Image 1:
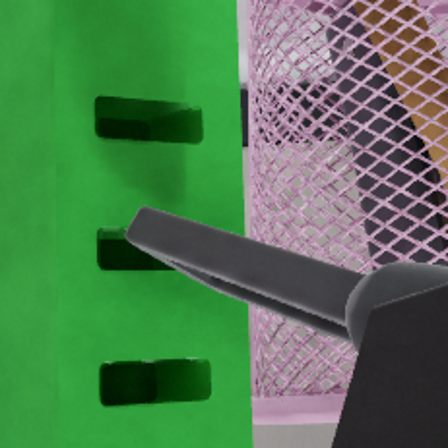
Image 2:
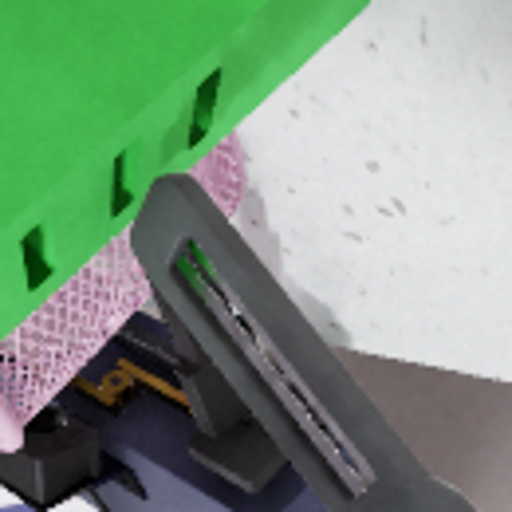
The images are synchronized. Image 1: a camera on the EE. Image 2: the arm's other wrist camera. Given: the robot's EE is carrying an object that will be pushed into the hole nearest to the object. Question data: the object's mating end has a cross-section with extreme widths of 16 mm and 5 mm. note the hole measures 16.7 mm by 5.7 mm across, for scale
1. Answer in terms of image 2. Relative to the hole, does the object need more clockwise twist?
No.

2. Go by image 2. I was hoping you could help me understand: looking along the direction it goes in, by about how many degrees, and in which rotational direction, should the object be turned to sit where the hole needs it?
27° counterclockwise

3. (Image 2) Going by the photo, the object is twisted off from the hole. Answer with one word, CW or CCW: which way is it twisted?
CW

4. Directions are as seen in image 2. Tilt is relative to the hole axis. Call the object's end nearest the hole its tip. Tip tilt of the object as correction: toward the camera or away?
As correction, the tip should be tilted 13° toward the camera.

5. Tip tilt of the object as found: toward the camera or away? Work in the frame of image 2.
As found, the tip is tilted 13° away from the camera.

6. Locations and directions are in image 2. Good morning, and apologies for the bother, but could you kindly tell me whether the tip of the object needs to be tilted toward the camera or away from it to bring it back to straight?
Toward

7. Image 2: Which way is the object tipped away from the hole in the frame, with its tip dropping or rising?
rising
